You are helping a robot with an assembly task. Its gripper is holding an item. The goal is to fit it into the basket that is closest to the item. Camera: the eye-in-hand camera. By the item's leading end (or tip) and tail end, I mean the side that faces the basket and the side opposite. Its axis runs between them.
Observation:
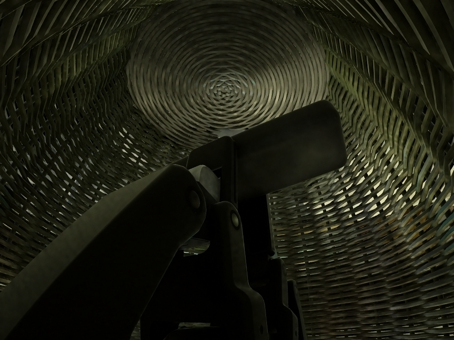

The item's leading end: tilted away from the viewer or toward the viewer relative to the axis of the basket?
away
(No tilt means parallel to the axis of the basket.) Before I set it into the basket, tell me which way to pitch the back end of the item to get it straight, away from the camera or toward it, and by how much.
Away from the camera by 10°
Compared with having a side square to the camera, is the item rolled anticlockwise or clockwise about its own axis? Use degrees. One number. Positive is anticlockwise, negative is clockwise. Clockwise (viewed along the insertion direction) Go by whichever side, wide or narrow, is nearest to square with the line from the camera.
+23
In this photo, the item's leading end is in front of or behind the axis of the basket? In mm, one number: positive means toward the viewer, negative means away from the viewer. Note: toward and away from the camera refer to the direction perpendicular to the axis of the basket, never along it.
+23
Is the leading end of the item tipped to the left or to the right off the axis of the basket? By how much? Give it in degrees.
left, 2 degrees
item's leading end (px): [240, 158]
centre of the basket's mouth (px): [215, 167]
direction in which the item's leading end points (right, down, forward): [-0.01, -0.73, 0.69]
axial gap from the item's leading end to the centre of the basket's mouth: 9 mm
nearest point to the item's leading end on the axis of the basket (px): [215, 180]
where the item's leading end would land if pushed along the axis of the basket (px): [240, 144]
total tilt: 10 degrees
